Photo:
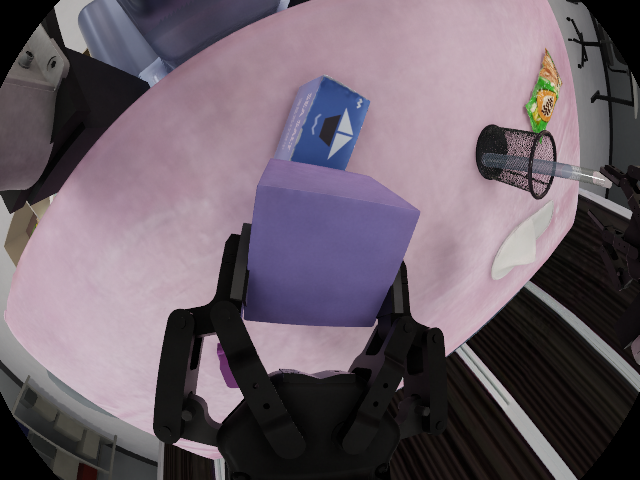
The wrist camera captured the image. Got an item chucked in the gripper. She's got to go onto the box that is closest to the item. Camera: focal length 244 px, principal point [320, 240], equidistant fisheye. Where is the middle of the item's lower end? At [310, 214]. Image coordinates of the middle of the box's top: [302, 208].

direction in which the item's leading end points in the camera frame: [-0.13, -0.45, 0.88]
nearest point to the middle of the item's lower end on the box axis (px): [309, 219]
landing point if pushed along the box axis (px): [302, 204]

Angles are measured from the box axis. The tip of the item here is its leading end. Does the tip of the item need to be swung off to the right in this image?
No.

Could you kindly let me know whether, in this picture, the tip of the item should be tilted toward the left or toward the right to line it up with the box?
The tip should be tilted toward the left.

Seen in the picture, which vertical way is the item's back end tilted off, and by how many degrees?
Down, 2.2°

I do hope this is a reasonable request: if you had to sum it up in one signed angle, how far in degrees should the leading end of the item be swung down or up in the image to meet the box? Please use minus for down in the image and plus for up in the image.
-2.2°

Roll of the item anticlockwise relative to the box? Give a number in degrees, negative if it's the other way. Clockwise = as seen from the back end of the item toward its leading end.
7.5
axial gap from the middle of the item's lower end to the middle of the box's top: 25.5 mm
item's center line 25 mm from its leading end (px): [314, 229]

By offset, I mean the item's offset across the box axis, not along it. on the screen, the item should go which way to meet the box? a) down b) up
a

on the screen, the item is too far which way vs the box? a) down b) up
b
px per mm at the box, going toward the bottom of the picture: 1.2
